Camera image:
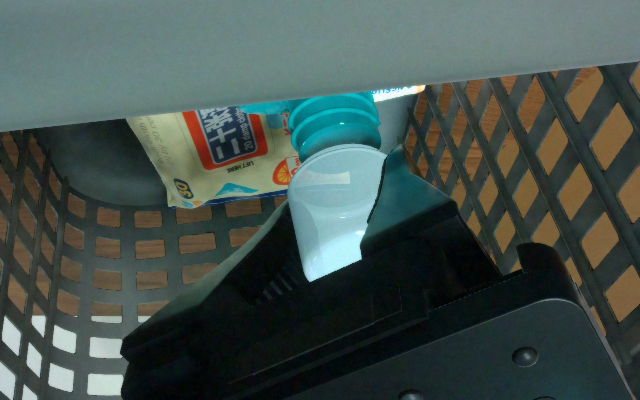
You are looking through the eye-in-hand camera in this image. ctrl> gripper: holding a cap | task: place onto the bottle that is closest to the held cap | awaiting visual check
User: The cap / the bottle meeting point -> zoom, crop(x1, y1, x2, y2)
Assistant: crop(240, 80, 430, 270)
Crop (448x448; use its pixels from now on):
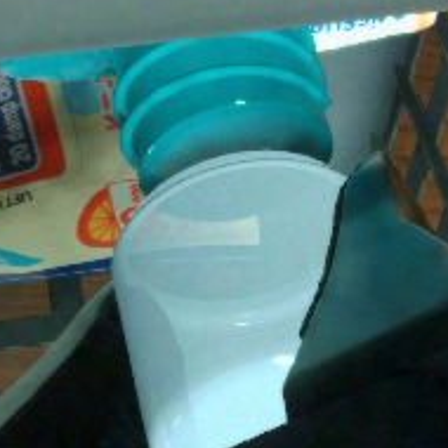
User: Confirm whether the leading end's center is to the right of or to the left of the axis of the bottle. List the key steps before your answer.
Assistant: Leading end at (240, 229), bottle at (237, 170)
Gap along the axis ≈ 9.0 mm
Pushed straight on, it lands at (226, 173)
Its miss has a component of 11.9 px to the left
Scale that way ≈ 7.61 px/mm
Offset = 11.9 / 7.61 = 1.6 mm
Answer: left
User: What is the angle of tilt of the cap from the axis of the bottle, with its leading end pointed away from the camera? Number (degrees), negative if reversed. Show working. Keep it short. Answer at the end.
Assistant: If it were straight, the cap would be seen about 58° from end-on
It's seen about 52° from end-on
Its back end leans 58 - 52 = 6° nearer to the camera, so its leading end points further from the camera
Answer: +6
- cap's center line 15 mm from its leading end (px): (262, 323)
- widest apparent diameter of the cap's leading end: 233 px
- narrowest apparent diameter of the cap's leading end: 143 px
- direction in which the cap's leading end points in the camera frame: [-0.17, -0.79, 0.60]
